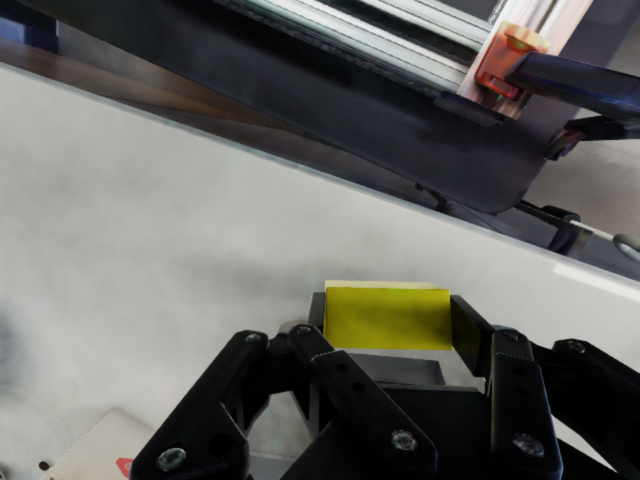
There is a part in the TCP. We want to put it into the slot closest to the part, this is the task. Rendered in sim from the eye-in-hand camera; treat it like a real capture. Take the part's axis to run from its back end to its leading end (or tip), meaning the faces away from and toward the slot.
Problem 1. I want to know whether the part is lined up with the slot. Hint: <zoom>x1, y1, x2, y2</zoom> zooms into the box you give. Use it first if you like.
<zoom>270, 210, 540, 480</zoom>
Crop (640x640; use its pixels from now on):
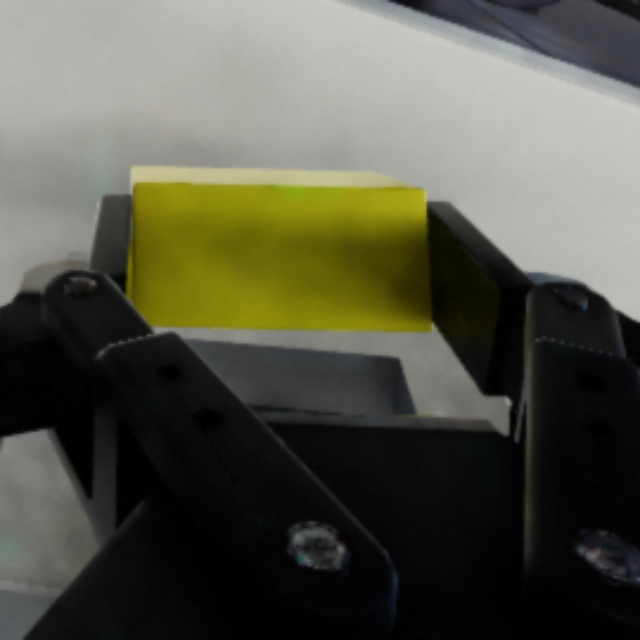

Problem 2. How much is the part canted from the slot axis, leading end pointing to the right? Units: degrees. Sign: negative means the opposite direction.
0.7

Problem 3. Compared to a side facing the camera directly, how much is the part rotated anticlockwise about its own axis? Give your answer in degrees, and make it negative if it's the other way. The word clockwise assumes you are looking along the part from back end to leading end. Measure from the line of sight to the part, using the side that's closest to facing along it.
10.7

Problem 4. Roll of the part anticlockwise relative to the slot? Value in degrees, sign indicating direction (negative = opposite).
9.2

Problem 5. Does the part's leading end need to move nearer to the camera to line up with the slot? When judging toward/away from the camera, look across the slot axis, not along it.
yes

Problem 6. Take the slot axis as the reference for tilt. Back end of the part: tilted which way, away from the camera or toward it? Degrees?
Away from the camera, 17.3°
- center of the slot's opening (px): (267, 388)
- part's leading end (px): (267, 309)
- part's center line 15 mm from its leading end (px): (269, 241)
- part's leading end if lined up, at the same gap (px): (270, 315)
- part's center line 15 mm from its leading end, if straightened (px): (269, 248)
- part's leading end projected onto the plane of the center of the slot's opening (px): (265, 381)
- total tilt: 17.4°
